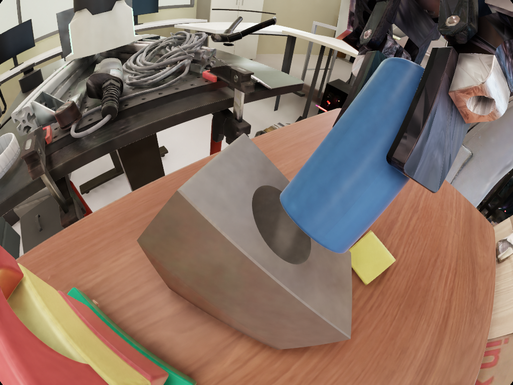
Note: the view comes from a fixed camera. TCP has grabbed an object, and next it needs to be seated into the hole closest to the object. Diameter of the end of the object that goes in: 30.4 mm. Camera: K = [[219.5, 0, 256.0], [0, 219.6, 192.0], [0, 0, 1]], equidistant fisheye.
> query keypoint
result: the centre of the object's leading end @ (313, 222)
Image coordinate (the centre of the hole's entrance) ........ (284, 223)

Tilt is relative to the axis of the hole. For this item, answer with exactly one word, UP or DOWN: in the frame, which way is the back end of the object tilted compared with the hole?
UP
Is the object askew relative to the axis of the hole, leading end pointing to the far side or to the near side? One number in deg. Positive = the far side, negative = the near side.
-9
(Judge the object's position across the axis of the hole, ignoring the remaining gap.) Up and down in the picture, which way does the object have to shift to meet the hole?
Up
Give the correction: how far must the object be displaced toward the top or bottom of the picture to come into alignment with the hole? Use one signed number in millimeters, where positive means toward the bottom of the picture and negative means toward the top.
-5 mm
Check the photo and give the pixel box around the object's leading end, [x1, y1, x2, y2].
[278, 194, 344, 255]
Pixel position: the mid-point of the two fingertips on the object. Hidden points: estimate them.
(378, 158)
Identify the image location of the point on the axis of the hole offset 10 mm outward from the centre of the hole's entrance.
(305, 210)
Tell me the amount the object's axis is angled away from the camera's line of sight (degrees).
75°
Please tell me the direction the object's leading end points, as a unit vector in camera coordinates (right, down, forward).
[-0.57, 0.76, 0.32]
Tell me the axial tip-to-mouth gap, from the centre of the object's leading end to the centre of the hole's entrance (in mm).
11 mm
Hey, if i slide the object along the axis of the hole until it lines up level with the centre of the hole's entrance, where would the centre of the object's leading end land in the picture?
(289, 235)
